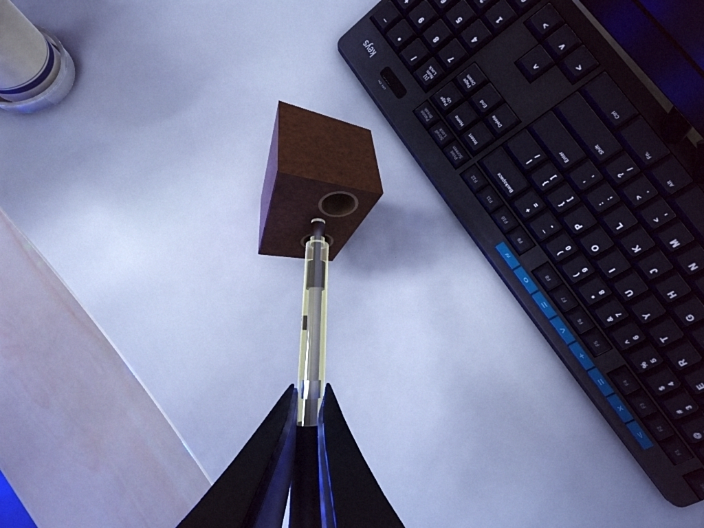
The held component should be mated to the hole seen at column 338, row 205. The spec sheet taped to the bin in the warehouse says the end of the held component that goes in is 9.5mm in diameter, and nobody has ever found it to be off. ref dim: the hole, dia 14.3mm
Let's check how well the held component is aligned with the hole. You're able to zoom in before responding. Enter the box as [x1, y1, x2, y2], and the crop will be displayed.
[230, 150, 360, 280]
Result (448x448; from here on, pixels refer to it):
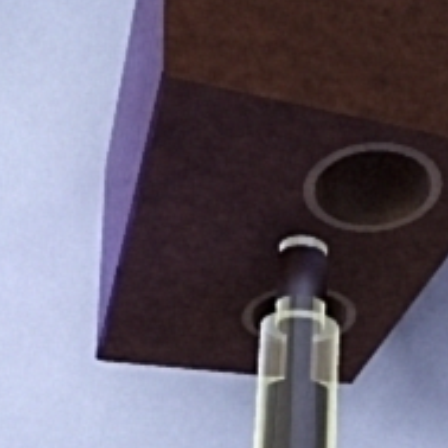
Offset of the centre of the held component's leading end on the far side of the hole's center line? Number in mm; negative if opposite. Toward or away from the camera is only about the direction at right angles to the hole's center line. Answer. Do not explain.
9
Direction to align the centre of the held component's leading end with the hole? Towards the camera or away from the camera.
Towards
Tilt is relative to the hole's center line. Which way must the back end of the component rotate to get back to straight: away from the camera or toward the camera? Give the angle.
Toward the camera, 5°
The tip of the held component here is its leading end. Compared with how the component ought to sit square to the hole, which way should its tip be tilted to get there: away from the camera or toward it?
Away from the camera
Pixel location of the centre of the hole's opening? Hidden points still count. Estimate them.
(373, 190)
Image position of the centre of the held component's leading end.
(303, 247)
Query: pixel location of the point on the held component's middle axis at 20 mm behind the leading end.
(297, 391)
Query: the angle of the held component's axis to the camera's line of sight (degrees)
60°
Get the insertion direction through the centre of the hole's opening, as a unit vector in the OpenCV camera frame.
[-0.11, -0.90, 0.43]
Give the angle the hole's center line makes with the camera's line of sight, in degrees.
52°
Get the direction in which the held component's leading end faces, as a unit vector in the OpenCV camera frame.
[-0.01, -0.93, 0.36]
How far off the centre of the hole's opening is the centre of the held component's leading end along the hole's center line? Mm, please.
1 mm
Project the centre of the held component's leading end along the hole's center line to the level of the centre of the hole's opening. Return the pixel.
(302, 239)
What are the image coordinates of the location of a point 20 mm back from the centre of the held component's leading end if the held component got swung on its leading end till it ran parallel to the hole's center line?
(312, 385)
